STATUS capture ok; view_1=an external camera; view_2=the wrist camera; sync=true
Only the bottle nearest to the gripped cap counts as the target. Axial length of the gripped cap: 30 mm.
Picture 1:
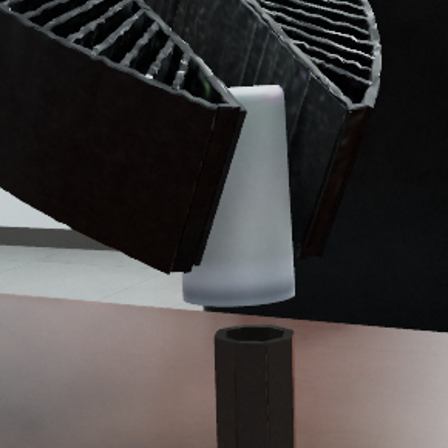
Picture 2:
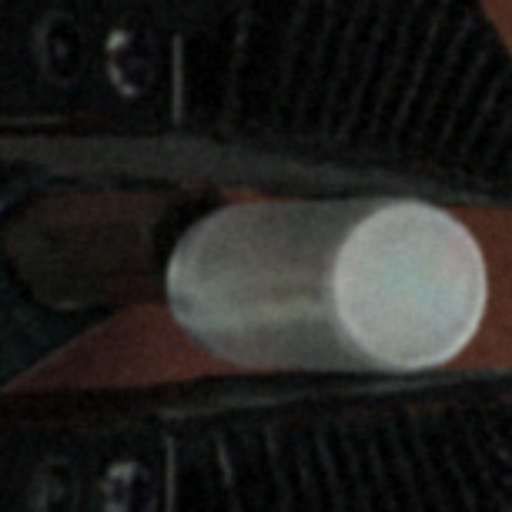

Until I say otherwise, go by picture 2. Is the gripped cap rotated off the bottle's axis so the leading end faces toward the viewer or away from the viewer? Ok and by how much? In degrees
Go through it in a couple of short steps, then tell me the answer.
If it were straight, the gripped cap would be seen about 28° from end-on
It's seen about 25° from end-on
Its tail end leans 28 - 25 = 3° toward the viewer, so its leading end points away from the viewer
So: 3° away
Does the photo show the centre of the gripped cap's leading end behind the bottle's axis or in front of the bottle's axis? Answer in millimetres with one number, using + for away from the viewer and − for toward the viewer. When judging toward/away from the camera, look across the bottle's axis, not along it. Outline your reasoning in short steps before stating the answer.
Picture 2: leading end at (252, 285), bottle at (196, 245)
Picture 1: leading end at (238, 296), bottle at (253, 333)
Let g be the gap along the axis, d the offset away from picture 2's camera, and s the offset downward in picture 2
s ≈ 4.0 mm
In picture 2 it looks 4.7 mm out along the axis: 0.45 g + 0.89 d - 0.02 s = 4.7
In picture 1 it looks 5.5 mm out along the axis: 0.97 g - 0.2 d - 0.14 s = 5.5
Solving: g = 6.7 mm, d = 2.0 mm
So: +2.0
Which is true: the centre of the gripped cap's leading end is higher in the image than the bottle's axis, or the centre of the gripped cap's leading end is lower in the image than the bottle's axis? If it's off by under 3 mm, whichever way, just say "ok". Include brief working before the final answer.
Leading end at (252, 285), bottle at (196, 245)
Gap along the axis ≈ 6.6 mm
Pushed straight on, it lands at (217, 285)
Its miss has a component of 39.7 px toward the bottom of the picture
Scale that way ≈ 9.97 px/mm
Offset = 39.7 / 9.97 = 4.0 mm
So: Lower
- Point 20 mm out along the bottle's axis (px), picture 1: (250, 200)
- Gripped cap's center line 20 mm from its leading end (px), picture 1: (231, 158)
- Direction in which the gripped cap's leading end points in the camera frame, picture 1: [0.07, 0.99, 0.11]
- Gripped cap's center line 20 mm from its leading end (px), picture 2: (354, 285)
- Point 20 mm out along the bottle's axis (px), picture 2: (303, 243)
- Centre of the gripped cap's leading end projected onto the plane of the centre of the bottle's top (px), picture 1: (239, 340)
